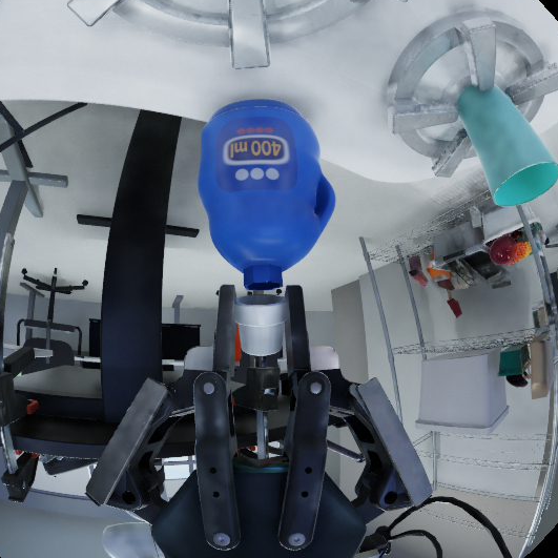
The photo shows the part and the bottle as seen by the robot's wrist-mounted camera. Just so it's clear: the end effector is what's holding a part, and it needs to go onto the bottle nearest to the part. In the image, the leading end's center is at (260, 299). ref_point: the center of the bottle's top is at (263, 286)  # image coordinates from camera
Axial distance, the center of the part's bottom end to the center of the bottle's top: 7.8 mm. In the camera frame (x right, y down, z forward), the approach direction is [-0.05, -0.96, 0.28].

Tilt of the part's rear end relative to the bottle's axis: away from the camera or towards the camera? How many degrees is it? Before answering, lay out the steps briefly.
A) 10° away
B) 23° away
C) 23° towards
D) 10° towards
If it were straight, the part would be seen about 79° from end-on
It's seen about 102° from end-on
Its rear end leans 102 - 79 = 23° away from the camera, so its leading end points towards the camera
Final answer: B

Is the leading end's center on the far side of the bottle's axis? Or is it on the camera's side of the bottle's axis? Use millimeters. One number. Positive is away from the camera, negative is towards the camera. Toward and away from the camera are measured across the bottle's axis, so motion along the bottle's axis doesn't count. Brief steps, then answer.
Leading end at (260, 299), bottle at (263, 286)
Gap along the axis ≈ 7.8 mm
Pushed straight on, it lands at (259, 282)
Its miss has a component of 4.2 px towards the camera
Scale that way ≈ 0.51 px/mm
Offset = 4.2 / 0.51 = 8.2 mm
Final answer: -8.2

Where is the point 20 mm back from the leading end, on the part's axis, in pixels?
(261, 341)

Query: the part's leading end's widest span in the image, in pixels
56 px

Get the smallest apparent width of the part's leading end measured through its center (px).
12 px

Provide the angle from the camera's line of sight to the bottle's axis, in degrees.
77°

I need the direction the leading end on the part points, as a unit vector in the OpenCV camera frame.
[-0.03, -0.99, -0.11]

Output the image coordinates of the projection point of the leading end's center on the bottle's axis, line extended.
(264, 302)
